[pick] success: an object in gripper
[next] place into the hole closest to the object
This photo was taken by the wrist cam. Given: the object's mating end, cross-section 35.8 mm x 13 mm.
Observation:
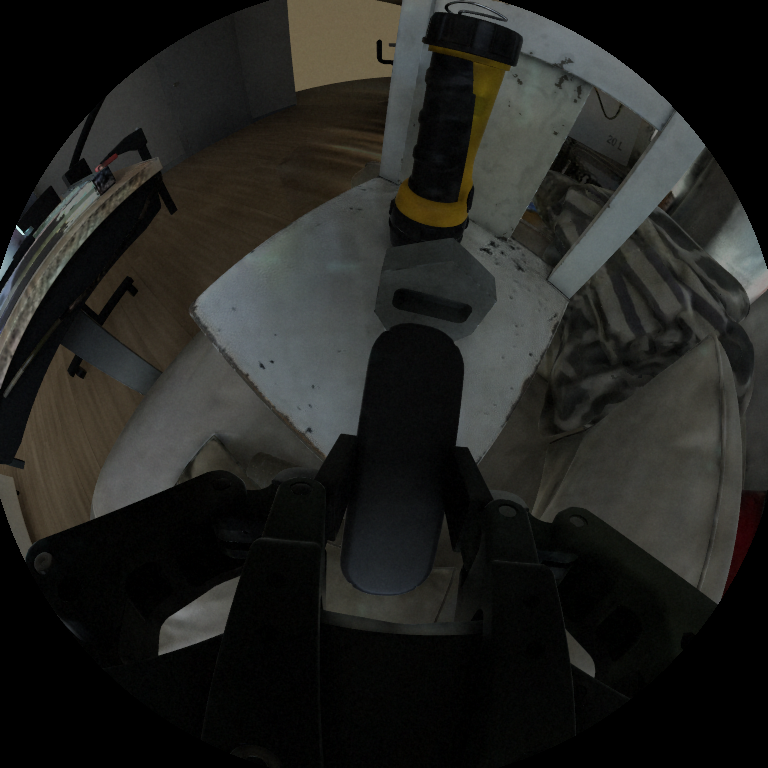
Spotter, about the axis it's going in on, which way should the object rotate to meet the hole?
Counterclockwise
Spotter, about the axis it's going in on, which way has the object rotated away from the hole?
Clockwise
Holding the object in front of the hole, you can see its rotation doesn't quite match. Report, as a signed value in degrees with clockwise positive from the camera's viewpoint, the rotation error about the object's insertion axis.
+3 degrees
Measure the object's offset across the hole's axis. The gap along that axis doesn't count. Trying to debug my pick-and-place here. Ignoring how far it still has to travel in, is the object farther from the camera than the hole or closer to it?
Closer
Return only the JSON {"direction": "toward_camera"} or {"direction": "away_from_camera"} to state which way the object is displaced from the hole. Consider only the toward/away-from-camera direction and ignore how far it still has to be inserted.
{"direction": "toward_camera"}
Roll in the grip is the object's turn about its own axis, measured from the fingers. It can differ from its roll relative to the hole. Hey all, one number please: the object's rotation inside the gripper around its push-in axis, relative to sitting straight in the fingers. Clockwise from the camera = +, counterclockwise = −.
10°
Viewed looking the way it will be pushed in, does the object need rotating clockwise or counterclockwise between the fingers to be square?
counterclockwise
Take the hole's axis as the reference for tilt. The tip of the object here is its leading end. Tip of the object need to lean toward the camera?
No
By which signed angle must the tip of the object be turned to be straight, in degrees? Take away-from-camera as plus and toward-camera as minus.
+13°
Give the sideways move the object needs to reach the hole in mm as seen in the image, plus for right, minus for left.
+3.9 mm
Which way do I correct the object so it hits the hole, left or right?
right
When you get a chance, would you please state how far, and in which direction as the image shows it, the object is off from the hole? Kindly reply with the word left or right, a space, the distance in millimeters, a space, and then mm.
left 3.9 mm
